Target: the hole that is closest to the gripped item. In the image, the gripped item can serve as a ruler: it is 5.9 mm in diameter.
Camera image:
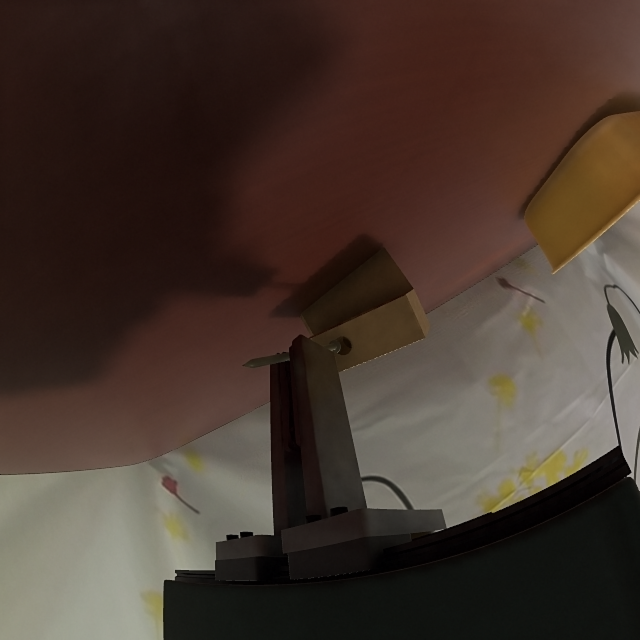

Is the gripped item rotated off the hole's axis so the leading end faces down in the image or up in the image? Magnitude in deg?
Down, 7 degrees
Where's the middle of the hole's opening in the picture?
(342, 345)
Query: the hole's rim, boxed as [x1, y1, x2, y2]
[333, 336, 351, 355]
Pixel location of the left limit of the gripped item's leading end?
(329, 345)
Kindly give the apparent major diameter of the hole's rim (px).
20 px
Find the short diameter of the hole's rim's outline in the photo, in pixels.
18 px
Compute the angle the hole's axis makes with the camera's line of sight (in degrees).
25 degrees
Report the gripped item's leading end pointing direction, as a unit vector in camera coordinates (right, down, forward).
[0.53, -0.04, 0.85]
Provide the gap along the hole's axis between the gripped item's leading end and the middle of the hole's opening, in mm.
2.0 mm
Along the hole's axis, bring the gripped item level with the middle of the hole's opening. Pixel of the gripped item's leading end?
(336, 345)
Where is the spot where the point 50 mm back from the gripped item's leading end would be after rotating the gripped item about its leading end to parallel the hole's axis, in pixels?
(280, 383)
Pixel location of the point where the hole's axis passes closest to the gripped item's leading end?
(340, 346)
